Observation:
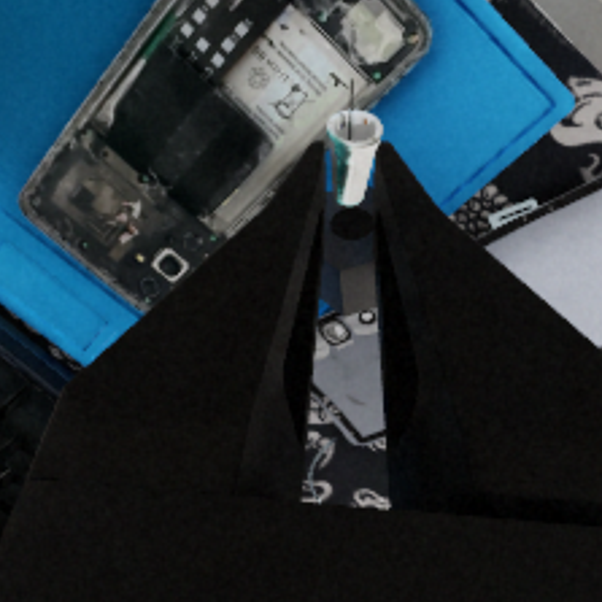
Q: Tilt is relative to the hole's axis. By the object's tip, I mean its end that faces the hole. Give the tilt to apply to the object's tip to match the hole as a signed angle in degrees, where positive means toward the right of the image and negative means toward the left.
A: +5°
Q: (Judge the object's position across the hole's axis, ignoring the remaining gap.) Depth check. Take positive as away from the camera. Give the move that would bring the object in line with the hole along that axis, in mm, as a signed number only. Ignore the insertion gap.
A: +6.0
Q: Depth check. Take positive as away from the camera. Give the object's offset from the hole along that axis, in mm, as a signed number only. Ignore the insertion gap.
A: -6.0
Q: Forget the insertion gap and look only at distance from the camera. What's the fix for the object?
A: Move it away from the camera.
